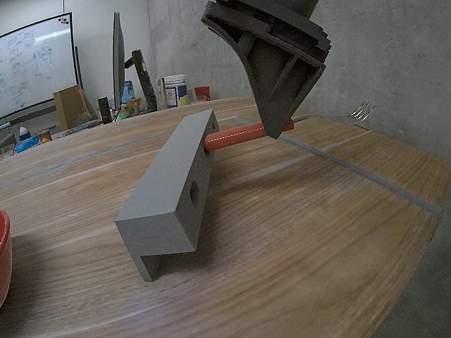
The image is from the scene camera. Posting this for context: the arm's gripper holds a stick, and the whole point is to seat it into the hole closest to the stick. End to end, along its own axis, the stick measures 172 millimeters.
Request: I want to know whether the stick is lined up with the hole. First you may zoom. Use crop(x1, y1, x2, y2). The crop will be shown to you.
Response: crop(170, 90, 280, 200)
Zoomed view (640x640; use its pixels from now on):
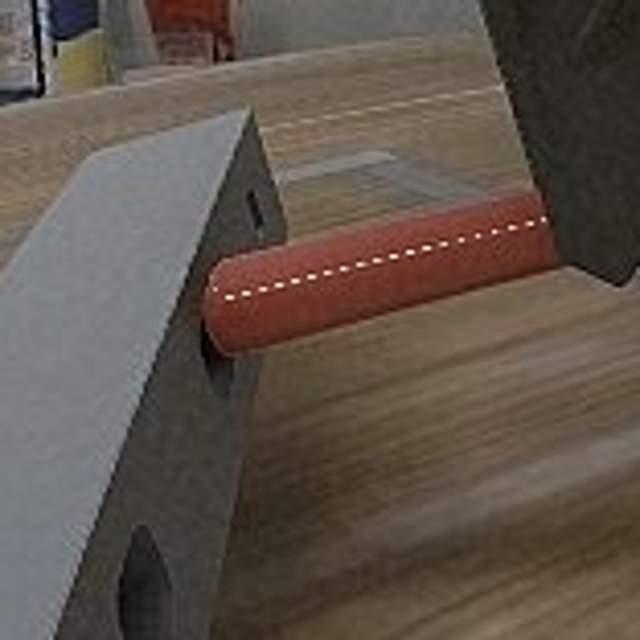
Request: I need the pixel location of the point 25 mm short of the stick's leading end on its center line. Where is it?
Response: (354, 277)
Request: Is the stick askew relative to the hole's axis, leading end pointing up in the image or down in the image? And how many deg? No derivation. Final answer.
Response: 0°
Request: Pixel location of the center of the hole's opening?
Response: (217, 351)
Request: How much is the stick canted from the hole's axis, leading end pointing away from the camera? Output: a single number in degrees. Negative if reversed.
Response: 0
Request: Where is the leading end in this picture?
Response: (210, 312)
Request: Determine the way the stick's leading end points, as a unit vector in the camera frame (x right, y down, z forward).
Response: [-0.96, 0.21, 0.17]
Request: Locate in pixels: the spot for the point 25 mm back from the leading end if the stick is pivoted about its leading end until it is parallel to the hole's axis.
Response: (354, 276)
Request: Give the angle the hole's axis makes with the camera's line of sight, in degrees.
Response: 77
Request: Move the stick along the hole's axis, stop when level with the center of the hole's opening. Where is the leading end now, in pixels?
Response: (208, 313)
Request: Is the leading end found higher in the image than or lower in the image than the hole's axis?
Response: higher
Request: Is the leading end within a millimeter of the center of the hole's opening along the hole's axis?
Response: yes
